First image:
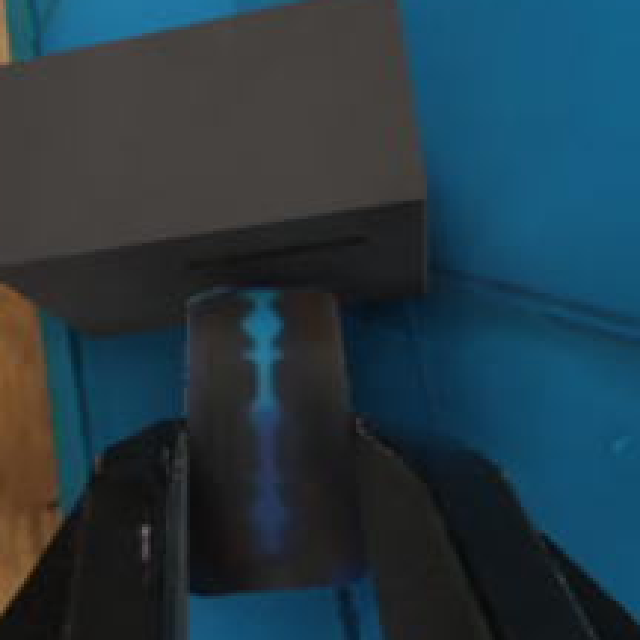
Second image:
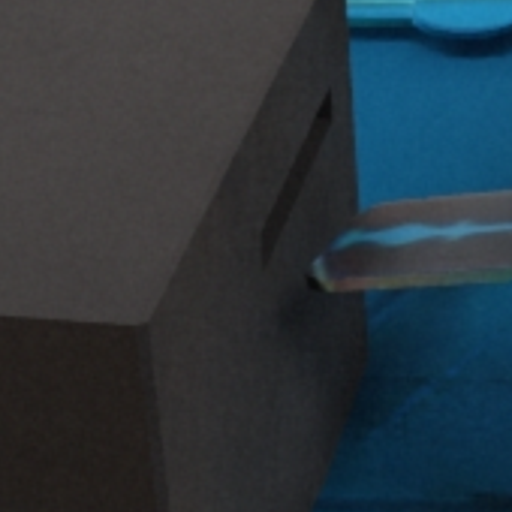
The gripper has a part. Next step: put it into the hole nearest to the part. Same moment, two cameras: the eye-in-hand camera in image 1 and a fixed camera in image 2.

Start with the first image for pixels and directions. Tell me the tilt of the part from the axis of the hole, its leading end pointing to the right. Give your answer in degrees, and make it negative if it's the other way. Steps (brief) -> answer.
Leading end at [261, 287]
30 mm back along its center line: [269, 503]
If it were straight, that would be at [281, 508]
The difference has a component of 11.8 px to the left
At about 7.92 px/mm, that's 11.8 / 7.92 = 1.5 mm
Its back end leans asin(1.5 / 30) = 3° that way, so its leading end points to the right
Final answer: 3
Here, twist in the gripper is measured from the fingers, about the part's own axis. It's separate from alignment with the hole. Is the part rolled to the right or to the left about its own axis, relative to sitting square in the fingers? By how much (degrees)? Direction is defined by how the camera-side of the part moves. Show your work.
Across its leading end, its midline runs from [191, 288] to [331, 286]
Square in the fingers, that would run from [191, 287] to [331, 287]
So it's rolled about 1° to the left
Final answer: 1° left
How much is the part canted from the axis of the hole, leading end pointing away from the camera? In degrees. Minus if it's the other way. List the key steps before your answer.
If it were straight, the part would be seen about 72° from end-on
It's seen about 63° from end-on
Its back end leans 72 - 63 = 9° nearer to the camera, so its leading end points further from the camera
Final answer: 9
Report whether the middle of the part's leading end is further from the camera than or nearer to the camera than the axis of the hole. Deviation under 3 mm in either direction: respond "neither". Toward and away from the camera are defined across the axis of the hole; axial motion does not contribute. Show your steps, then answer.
The first image: leading end at [261, 287], hole at [274, 253]
The second image: leading end at [332, 245], hole at [298, 173]
Let g be the gap along the axis, d the offset away from the first image's camera, and s the offset to the right in the first image
s ≈ -2.2 mm
In the first image it looks 4.6 mm out along the axis: 0.94 g + 0.34 d = 4.6
In the second image it looks 5.4 mm across the axis (down is positive): 0.93 d - 0.37 s = 5.4
Solving: g = 3.1 mm, d = 4.9 mm
Final answer: Further
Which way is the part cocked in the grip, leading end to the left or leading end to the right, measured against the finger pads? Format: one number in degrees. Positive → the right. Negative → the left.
2
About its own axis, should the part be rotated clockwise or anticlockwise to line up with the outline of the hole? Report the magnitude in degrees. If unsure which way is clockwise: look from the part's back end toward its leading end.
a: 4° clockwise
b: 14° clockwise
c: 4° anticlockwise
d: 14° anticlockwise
d
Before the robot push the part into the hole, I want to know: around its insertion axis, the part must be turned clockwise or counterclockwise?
Counterclockwise
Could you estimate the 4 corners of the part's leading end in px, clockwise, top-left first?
[191, 286], [332, 285], [331, 288], [191, 289]
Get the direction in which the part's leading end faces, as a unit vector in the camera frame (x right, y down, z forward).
[0.00, -0.91, 0.42]
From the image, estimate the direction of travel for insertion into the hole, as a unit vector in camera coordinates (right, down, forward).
[-0.06, -0.96, 0.28]
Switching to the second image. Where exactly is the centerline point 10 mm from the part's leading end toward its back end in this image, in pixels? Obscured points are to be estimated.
[456, 236]
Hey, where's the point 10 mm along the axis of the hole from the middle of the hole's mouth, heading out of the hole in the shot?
[424, 180]
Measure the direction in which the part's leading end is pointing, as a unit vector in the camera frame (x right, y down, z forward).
[-0.94, 0.09, 0.33]
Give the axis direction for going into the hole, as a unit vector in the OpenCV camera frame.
[-0.97, -0.05, 0.24]
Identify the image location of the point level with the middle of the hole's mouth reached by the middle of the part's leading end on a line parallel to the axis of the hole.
[294, 242]
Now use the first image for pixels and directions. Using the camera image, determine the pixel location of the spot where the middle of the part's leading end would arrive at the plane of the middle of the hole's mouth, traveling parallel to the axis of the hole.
[259, 266]
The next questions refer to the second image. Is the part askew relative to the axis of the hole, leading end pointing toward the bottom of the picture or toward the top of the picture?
Down
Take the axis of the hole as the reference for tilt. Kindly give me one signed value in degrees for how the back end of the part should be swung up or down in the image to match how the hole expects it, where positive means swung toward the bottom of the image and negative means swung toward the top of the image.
+7°
